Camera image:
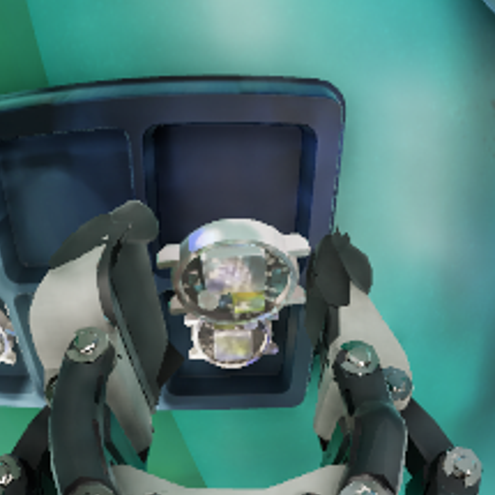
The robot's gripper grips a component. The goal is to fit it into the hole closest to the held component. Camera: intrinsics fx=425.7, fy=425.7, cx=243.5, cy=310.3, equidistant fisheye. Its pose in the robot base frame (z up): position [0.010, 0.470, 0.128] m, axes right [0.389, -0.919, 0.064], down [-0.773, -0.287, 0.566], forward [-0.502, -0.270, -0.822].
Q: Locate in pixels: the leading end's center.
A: (233, 263)
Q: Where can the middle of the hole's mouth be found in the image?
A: (229, 205)
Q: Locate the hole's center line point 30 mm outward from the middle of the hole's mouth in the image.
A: (232, 239)
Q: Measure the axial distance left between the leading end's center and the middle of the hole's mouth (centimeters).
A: 3.69 cm
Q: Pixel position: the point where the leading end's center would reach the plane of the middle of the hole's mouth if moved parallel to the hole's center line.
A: (229, 217)
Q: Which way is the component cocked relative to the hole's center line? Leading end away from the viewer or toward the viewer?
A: toward
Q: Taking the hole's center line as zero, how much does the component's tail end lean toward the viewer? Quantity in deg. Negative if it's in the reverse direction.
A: -15
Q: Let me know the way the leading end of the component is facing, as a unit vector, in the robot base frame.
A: [0.24, 0.11, -0.97]
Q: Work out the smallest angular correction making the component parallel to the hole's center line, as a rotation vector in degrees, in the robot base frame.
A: [-6, 14, 0]
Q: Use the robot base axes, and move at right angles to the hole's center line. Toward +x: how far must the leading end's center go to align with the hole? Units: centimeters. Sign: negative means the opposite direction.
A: 0.45
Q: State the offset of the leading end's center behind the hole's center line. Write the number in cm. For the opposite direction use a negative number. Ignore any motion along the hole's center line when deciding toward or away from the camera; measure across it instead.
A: 0.49
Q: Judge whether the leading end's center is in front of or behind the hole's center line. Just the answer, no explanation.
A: behind
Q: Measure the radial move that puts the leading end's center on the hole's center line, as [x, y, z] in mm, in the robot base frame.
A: [4.5, 1.9, 0.0]
